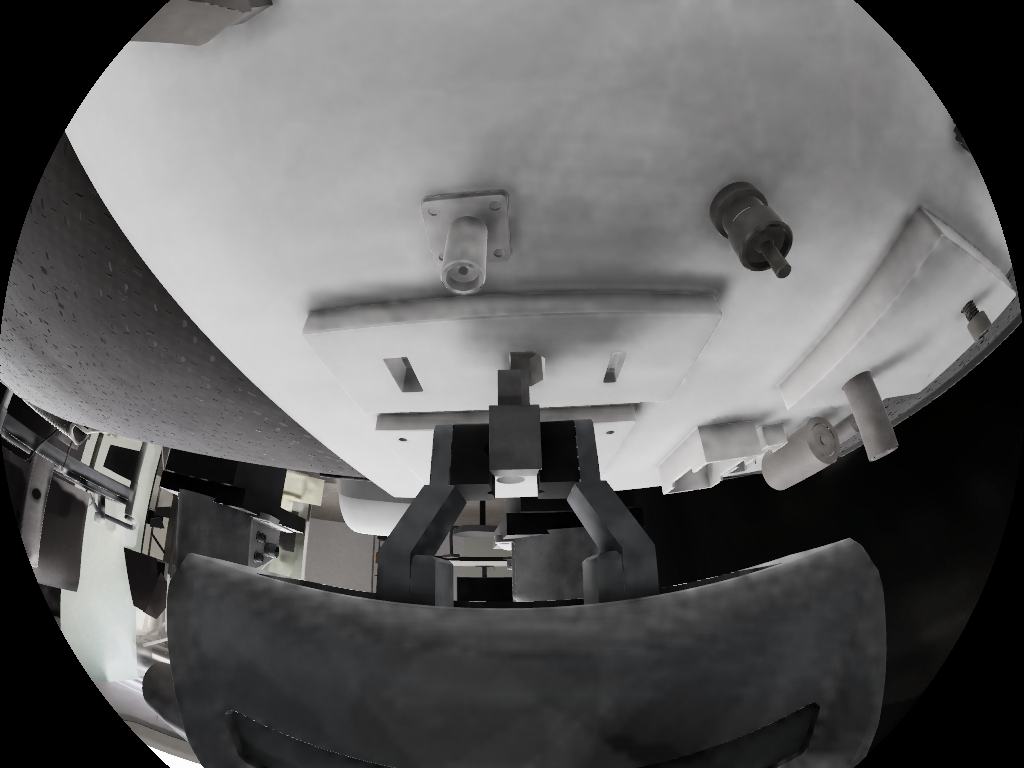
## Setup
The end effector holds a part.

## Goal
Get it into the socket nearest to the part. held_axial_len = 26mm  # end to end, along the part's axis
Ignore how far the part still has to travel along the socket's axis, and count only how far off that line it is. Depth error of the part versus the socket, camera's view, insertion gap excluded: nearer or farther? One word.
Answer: nearer
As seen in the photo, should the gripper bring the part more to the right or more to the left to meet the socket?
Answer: It should bring it more to the right.
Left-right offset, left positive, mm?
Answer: 4.0 mm
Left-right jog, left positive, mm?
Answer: -4.0 mm
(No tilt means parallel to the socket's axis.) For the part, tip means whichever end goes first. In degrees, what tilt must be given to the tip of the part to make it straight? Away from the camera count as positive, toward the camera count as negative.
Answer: +12°
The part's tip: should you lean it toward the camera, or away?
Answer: away
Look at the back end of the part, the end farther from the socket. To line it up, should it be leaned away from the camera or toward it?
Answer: Toward it
